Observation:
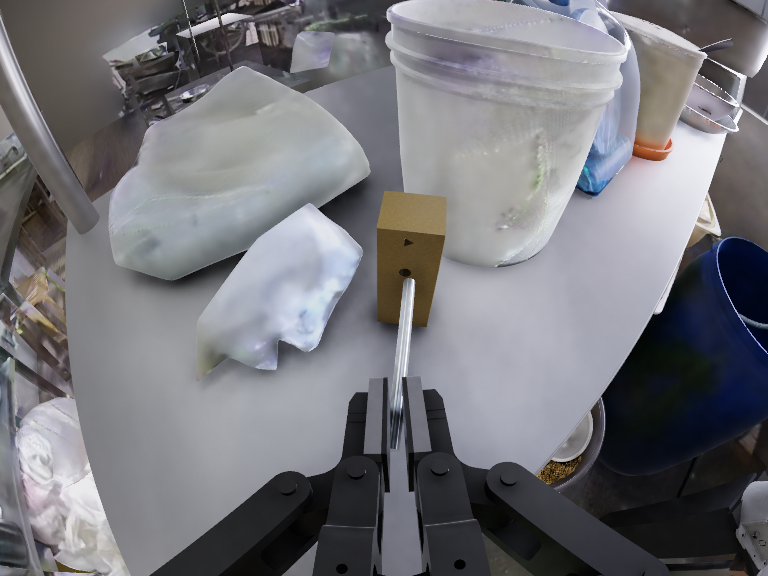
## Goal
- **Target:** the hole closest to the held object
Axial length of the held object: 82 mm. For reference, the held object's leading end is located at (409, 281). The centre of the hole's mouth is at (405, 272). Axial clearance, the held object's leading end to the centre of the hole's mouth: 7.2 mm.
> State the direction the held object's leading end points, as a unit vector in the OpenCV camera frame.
[0.11, -0.79, 0.60]

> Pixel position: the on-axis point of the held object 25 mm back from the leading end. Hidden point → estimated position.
(405, 325)

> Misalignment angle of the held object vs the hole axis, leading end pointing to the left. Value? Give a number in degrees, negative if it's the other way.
1

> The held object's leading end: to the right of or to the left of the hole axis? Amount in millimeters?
3 mm right

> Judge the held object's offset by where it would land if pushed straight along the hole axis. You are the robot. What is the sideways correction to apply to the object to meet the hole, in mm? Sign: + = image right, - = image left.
-3 mm

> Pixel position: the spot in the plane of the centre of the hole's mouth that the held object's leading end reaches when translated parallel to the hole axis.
(410, 270)

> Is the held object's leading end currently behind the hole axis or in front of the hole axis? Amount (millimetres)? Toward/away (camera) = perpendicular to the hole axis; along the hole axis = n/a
2 mm in front

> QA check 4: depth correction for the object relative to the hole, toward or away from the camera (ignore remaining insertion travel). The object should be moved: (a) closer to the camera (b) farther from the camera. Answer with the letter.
b

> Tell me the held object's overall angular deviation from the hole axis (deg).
1
